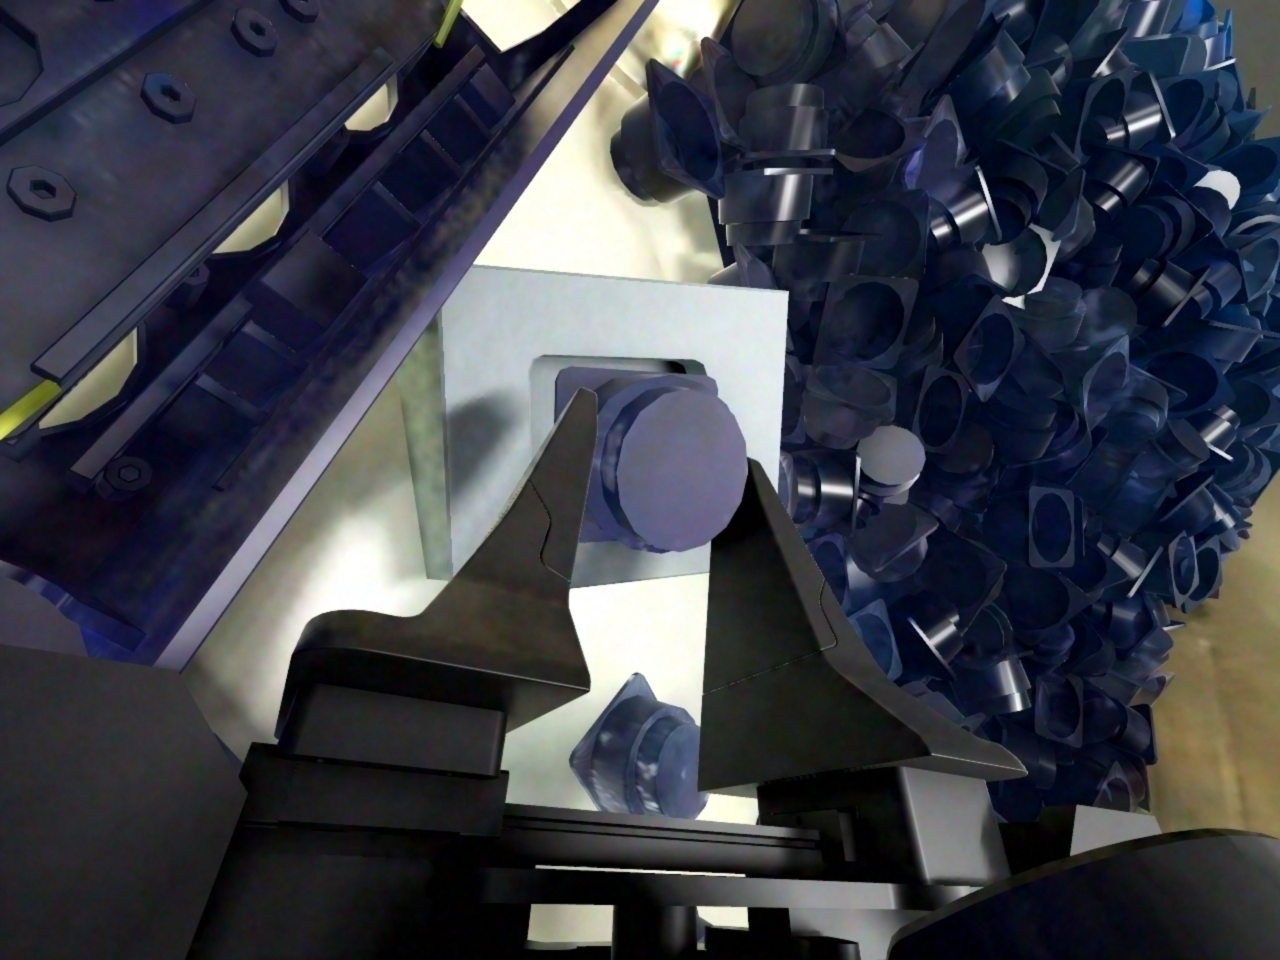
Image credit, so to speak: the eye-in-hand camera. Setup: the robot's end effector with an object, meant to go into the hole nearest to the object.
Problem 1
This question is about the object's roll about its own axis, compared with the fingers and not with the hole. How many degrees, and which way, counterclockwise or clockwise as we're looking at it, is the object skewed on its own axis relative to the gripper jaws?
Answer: 19 degrees counterclockwise
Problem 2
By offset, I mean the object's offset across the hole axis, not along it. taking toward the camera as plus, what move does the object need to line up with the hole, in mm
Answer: +2 mm
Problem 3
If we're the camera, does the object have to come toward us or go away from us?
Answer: toward us
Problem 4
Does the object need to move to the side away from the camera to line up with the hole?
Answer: No
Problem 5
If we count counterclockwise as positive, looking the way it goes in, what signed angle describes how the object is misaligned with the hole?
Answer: -2°
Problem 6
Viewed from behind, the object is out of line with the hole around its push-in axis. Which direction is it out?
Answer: Clockwise
